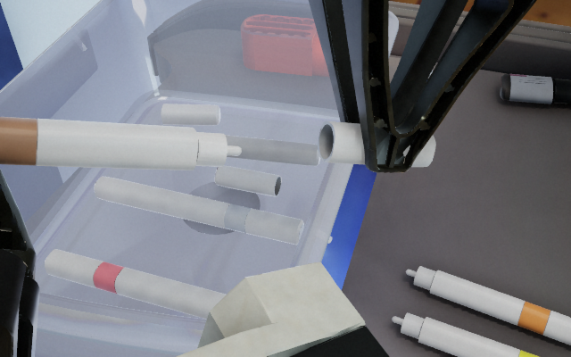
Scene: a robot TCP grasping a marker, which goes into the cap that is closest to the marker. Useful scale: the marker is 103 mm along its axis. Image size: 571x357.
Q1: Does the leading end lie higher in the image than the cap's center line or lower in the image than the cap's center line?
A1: Lower
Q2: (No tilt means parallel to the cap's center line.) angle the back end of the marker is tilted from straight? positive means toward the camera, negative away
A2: +2°
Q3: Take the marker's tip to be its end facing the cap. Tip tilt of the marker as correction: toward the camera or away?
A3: As correction, the tip should be tilted 2° toward the camera.
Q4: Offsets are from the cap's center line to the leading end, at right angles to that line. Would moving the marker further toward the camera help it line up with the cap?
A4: Yes
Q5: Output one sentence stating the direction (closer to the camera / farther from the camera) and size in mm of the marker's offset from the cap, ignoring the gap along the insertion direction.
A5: The marker is 7 mm farther from the camera.
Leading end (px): [241, 151]
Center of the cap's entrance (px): [326, 141]
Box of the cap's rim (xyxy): [319, 124, 333, 159]
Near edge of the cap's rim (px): [333, 142]
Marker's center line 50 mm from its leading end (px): [74, 143]
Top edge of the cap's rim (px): [327, 124]
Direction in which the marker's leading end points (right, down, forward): [0.93, 0.03, 0.38]
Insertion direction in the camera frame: [0.94, 0.04, 0.35]
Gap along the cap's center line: 26 mm
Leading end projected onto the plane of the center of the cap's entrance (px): [317, 155]
